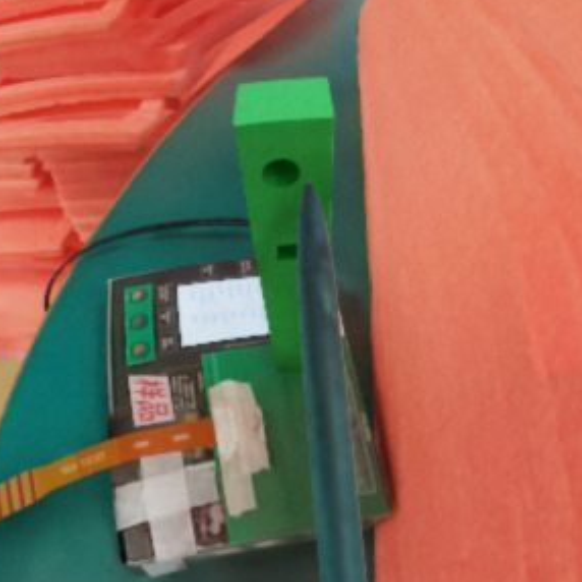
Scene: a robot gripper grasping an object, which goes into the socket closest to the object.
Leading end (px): [308, 185]
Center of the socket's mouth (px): [281, 173]
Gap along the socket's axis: 6.4 mm
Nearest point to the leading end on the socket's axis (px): [281, 189]
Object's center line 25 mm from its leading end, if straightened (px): [316, 266]
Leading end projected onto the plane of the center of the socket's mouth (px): [307, 168]

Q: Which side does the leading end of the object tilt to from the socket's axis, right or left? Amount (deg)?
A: 0 degrees

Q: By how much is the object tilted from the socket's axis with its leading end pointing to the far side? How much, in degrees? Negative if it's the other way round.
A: -3
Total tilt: 3 degrees
